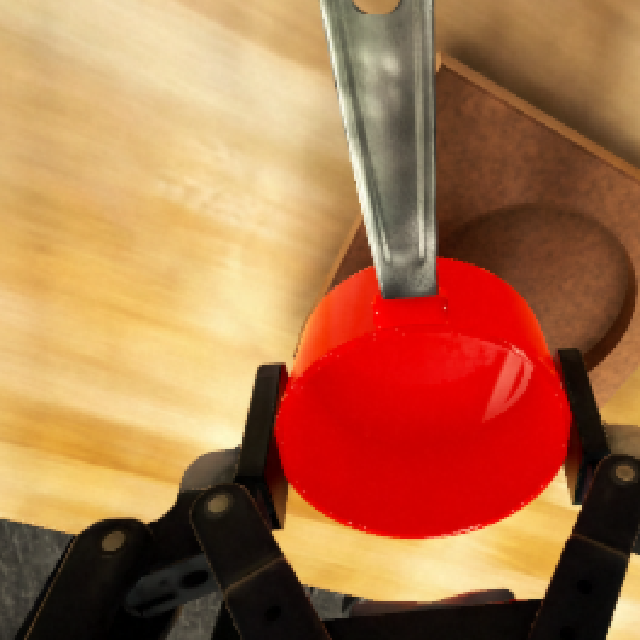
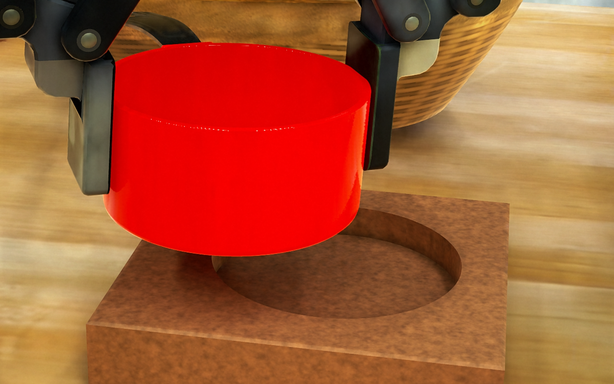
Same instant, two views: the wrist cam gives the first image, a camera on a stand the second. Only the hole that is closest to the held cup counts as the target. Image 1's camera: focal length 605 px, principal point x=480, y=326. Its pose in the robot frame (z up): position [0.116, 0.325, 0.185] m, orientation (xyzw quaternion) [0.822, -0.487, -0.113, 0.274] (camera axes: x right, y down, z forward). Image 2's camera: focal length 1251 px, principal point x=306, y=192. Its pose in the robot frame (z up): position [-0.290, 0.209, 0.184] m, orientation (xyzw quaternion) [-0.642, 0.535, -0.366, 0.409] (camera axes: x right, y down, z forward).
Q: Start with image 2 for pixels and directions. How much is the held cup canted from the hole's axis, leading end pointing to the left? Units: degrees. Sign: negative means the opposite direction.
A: 1
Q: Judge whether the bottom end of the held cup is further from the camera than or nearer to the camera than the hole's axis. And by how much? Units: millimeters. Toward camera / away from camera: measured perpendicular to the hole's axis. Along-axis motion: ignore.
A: Nearer, 13.7 mm
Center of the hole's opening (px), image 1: x=525, y=308
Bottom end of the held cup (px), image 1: x=424, y=360
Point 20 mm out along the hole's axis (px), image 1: x=534, y=344
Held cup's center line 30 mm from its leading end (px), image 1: x=426, y=432
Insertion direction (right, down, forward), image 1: [-0.08, -0.56, 0.82]
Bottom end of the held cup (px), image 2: x=232, y=202
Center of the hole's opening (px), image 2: x=336, y=257
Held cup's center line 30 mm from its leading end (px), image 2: x=234, y=100
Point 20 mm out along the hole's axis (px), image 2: x=339, y=194
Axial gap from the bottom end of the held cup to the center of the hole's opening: 22.7 mm
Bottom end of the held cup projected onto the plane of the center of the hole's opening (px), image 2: x=231, y=275
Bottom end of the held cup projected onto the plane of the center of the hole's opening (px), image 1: x=423, y=318
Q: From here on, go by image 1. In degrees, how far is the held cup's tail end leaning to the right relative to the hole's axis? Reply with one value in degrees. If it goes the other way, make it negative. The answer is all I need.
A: 1
